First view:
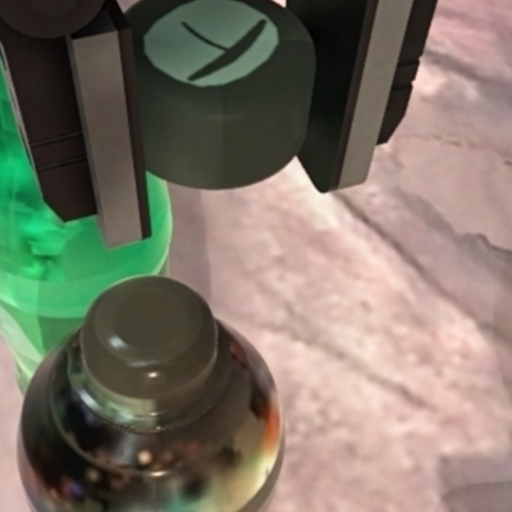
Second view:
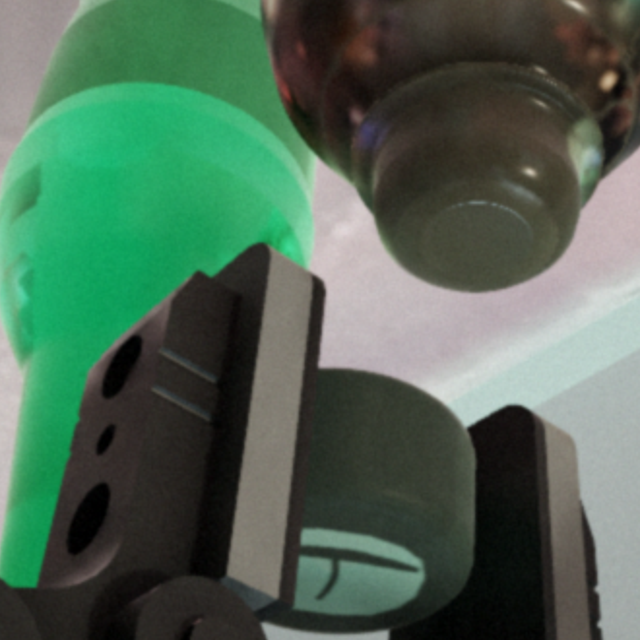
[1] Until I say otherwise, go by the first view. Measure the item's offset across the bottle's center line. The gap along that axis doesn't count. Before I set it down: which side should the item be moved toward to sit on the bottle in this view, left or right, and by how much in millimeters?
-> Left, 11.5 millimeters
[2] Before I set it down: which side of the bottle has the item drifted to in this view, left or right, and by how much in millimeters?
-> Right, 11.5 millimeters
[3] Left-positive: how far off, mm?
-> -11.5 mm
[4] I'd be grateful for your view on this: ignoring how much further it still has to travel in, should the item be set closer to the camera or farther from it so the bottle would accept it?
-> closer
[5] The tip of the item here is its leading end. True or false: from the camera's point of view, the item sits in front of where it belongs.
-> False
